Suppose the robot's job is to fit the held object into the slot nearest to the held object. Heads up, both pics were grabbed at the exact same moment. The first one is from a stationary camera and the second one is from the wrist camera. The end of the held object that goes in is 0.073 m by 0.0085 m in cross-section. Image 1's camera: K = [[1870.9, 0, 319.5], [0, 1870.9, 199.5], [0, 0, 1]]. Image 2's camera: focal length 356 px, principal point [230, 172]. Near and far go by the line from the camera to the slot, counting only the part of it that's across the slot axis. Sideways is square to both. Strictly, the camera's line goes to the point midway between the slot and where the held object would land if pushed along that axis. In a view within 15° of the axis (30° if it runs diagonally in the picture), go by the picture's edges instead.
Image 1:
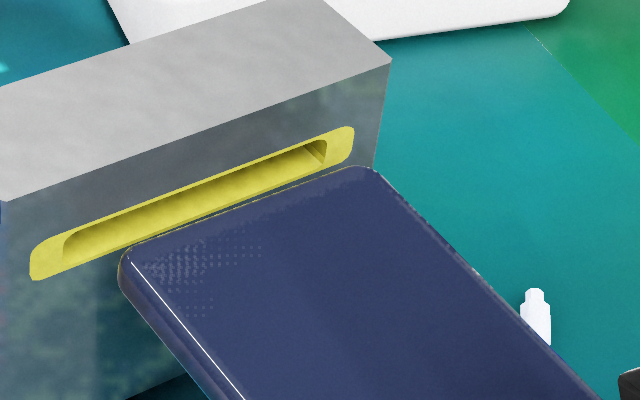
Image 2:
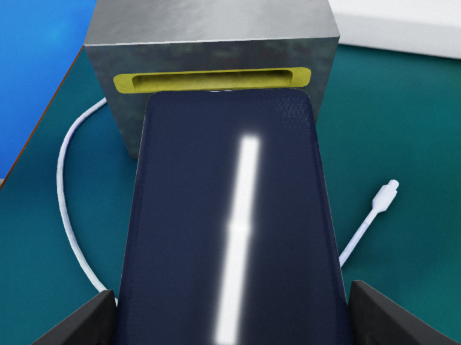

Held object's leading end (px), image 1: [241, 213]
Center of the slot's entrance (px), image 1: [200, 199]
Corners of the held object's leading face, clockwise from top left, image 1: [117, 246], [359, 158], [353, 183], [115, 272]
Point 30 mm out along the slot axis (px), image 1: [276, 275]
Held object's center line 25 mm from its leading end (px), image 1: [302, 281]
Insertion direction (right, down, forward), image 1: [-0.60, -0.57, 0.56]
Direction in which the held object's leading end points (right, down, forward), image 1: [-0.58, -0.61, 0.54]
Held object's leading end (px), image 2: [228, 93]
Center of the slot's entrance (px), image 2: [212, 80]
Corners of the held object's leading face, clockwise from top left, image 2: [153, 88], [303, 85], [300, 98], [156, 101]
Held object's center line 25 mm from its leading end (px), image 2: [229, 137]
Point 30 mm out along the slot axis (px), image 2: [213, 129]
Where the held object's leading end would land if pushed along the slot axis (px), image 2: [228, 83]
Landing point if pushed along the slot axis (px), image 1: [224, 196]
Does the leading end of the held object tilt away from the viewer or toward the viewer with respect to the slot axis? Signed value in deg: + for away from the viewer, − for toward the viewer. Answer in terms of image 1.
-1
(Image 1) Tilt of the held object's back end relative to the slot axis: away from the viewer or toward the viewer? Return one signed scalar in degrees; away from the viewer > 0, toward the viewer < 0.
+1
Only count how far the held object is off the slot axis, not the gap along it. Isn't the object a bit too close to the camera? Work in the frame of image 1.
No
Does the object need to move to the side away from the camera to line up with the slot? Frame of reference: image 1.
No
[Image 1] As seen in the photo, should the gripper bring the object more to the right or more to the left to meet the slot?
It should bring it more to the left.
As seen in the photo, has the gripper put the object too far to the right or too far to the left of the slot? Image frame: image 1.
It has put it too far to the right.
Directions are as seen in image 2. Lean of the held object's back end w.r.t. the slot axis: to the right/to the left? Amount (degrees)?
1° left
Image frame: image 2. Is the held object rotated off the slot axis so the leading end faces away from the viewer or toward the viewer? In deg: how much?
3° toward
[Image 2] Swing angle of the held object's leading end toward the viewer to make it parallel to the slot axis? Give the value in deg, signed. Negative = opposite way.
-3
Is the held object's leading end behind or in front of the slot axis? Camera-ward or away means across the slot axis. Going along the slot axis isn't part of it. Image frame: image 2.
Behind
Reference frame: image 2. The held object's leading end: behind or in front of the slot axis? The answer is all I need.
Behind
